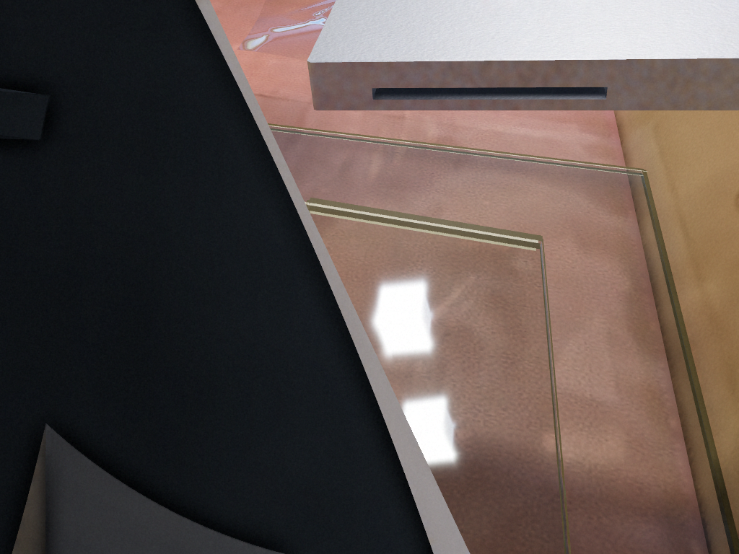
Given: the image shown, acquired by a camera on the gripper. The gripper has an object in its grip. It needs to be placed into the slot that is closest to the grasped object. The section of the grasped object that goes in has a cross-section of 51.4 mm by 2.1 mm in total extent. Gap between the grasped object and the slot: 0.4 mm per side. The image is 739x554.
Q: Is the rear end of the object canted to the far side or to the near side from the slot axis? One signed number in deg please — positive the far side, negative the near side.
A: 0
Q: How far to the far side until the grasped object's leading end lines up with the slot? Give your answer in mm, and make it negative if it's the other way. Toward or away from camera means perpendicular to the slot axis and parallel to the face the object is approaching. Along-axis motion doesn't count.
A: -16.1
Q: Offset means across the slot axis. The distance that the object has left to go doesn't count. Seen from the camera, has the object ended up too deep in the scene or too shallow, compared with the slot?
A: Too deep
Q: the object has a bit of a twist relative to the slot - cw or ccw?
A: cw
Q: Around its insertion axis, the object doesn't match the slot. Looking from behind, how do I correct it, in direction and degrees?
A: Counter-clockwise by 10°
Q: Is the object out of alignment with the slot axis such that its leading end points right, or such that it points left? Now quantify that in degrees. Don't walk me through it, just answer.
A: 2° left
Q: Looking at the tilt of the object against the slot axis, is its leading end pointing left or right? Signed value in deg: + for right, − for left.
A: -2
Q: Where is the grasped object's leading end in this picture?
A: [423, 218]
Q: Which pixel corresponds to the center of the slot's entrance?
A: [486, 93]
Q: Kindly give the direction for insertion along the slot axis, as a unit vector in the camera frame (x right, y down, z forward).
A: [0.15, -0.64, 0.75]
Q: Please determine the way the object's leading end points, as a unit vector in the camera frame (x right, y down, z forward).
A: [0.12, -0.65, 0.75]
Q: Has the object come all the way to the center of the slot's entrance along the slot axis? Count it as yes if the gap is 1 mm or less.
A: no
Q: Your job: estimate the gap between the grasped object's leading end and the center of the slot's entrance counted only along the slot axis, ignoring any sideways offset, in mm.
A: 28.1
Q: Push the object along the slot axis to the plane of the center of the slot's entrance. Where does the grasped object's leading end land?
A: [435, 149]
